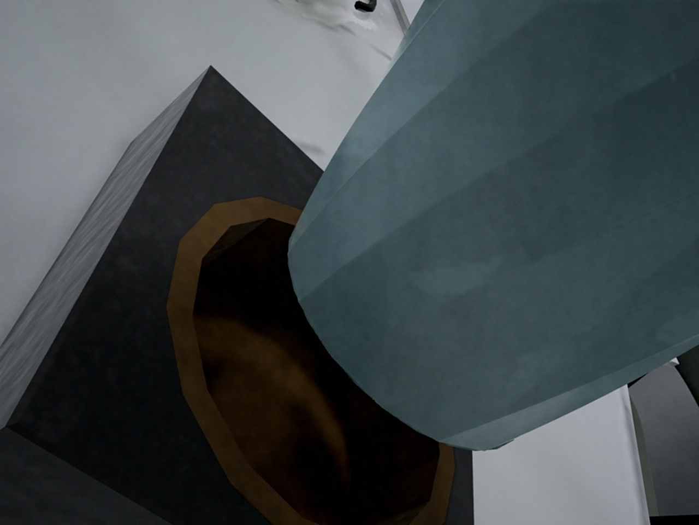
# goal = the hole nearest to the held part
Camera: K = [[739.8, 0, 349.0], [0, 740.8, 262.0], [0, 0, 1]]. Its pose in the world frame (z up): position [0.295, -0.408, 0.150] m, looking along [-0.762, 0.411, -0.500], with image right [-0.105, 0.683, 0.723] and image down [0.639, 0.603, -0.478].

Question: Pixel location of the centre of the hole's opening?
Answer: (331, 365)
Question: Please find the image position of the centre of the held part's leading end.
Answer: (414, 317)
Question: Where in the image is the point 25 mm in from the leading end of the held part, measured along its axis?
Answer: (501, 231)
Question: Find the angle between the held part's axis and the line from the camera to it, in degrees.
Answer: 61
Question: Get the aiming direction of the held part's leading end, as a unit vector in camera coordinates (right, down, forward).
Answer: [-0.58, 0.65, 0.49]
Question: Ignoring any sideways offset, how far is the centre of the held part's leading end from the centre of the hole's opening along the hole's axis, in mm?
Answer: 20.0 mm
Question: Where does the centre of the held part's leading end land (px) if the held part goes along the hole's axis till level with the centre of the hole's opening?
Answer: (340, 360)
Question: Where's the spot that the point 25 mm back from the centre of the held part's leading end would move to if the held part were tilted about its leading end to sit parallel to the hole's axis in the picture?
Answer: (521, 255)
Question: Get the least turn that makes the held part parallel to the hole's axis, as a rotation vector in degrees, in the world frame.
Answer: [-11, 6, 0]
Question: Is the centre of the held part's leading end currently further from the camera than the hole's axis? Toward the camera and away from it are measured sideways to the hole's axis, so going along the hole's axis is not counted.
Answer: Yes
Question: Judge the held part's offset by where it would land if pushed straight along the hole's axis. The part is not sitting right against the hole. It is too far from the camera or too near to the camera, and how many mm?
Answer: Too far from the camera, by 3.7 mm.
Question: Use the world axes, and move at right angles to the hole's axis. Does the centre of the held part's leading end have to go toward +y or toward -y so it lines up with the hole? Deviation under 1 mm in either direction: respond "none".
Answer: -y
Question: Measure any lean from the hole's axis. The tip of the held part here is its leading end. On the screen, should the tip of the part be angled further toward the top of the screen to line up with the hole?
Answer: Yes
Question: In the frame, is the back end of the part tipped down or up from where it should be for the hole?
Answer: up
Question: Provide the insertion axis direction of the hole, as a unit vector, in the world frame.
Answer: [0.00, 0.00, -1.00]
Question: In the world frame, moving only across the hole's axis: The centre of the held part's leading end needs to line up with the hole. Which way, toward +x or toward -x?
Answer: +x
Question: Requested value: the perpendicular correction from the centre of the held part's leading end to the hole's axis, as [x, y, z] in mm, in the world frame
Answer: [3.0, -2.1, 0.0]
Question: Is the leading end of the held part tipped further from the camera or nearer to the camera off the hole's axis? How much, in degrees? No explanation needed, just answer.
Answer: 2° further
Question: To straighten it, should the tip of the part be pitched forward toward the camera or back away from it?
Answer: The tip should be pitched forward toward the camera.
